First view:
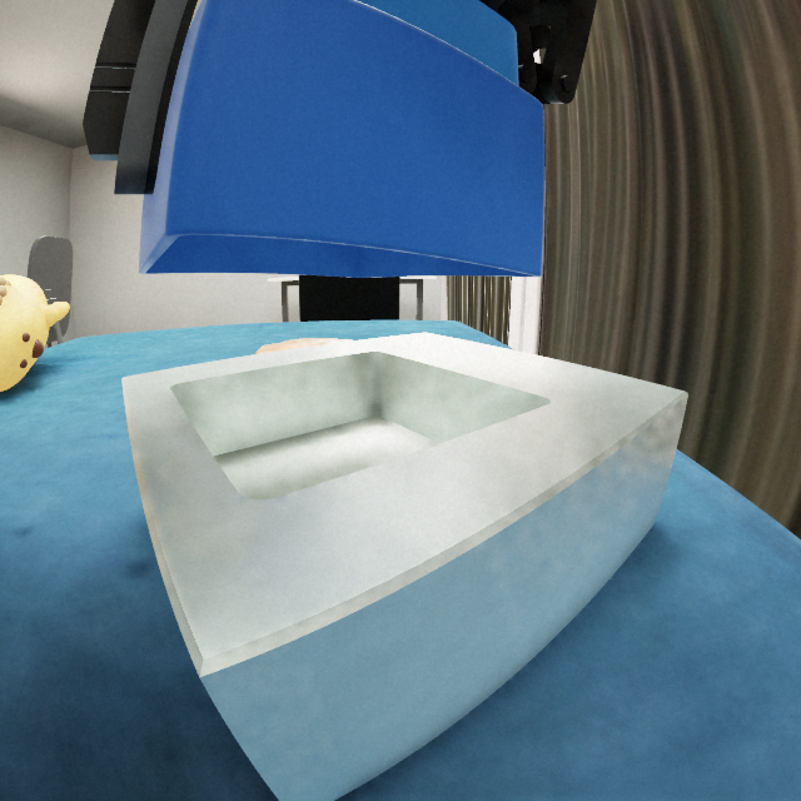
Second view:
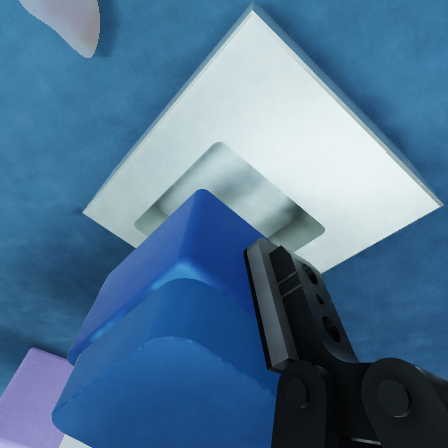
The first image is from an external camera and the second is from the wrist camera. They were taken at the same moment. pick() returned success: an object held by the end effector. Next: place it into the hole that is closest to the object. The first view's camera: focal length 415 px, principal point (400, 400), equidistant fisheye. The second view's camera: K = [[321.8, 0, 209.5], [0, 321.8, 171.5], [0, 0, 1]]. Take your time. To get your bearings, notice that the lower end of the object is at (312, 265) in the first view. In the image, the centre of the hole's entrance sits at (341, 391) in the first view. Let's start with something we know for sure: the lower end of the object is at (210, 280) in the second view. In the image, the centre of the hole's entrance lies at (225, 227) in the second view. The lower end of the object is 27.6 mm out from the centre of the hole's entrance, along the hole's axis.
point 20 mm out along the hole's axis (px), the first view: (339, 300)
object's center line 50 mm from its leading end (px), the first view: (331, 51)
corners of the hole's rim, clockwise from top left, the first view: (168, 385), (377, 350), (557, 400), (248, 505)
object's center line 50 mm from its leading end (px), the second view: (192, 416)
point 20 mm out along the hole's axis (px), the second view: (221, 259)
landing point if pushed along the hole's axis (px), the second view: (217, 235)
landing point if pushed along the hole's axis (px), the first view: (317, 397)
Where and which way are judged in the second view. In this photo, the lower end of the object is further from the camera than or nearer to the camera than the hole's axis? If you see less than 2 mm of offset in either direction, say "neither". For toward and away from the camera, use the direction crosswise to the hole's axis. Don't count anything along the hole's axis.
further
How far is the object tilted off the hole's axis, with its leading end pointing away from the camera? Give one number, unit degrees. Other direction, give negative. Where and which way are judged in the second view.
4.8
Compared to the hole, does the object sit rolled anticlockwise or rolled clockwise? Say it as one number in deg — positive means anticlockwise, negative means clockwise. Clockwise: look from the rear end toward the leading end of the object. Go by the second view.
-0.3
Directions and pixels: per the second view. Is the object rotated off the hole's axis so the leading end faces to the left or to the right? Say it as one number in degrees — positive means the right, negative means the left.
-1.0
